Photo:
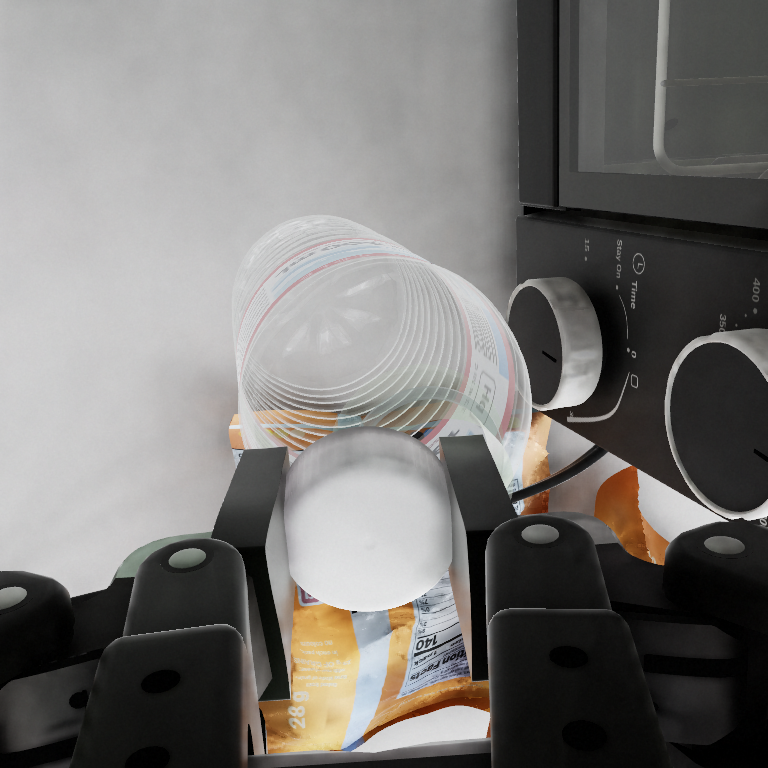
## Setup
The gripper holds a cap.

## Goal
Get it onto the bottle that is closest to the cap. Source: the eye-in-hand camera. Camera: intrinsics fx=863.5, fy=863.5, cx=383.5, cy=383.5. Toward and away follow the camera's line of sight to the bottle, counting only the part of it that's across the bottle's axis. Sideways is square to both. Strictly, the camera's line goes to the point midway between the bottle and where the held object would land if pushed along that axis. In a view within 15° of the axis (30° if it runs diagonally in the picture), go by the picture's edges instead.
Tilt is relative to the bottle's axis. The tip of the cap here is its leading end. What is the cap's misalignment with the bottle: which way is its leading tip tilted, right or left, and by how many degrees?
Right, 11 degrees

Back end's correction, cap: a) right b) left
a

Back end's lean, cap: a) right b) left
b

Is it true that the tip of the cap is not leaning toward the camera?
No

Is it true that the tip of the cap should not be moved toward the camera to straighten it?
Yes

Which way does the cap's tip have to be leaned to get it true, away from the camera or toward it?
Away

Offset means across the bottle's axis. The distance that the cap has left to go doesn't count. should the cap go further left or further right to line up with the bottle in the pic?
further right
